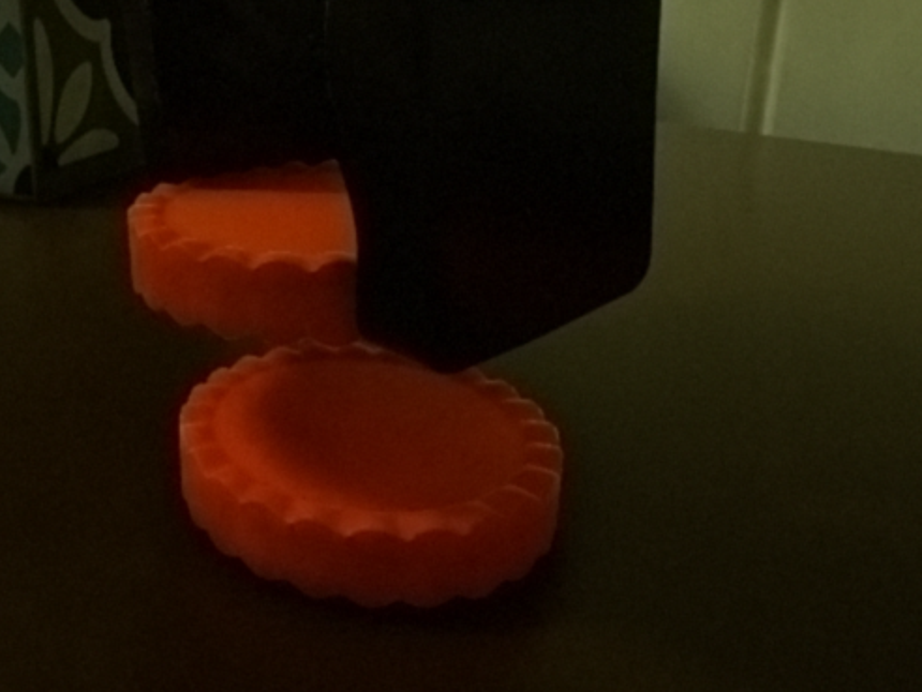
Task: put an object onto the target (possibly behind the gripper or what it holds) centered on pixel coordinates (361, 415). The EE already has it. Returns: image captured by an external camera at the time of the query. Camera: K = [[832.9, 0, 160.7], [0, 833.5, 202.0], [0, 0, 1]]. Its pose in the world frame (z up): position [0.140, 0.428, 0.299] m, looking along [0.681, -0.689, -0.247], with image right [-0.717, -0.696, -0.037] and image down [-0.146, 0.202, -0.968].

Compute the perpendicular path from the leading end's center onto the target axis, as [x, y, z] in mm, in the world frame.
[-5.7, 0.4, 0.0]
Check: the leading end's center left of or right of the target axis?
left
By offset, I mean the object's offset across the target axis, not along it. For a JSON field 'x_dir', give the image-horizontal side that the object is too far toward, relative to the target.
left
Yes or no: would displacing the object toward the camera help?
Yes
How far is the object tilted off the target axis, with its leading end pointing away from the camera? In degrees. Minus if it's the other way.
1
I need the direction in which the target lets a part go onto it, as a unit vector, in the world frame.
[0.00, 0.00, -1.00]
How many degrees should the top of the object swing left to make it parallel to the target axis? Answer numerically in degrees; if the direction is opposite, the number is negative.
-1
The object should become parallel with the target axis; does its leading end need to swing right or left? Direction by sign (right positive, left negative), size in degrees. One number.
-1
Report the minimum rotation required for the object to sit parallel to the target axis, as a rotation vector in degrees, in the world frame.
[1, 0, 0]
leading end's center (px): [311, 272]
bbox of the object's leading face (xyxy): [133, 221, 504, 350]
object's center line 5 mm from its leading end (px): [310, 218]
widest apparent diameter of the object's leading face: 371 px
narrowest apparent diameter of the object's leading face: 129 px
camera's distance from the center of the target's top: 7.8 cm
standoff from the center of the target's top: 11.9 mm
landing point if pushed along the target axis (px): [310, 394]
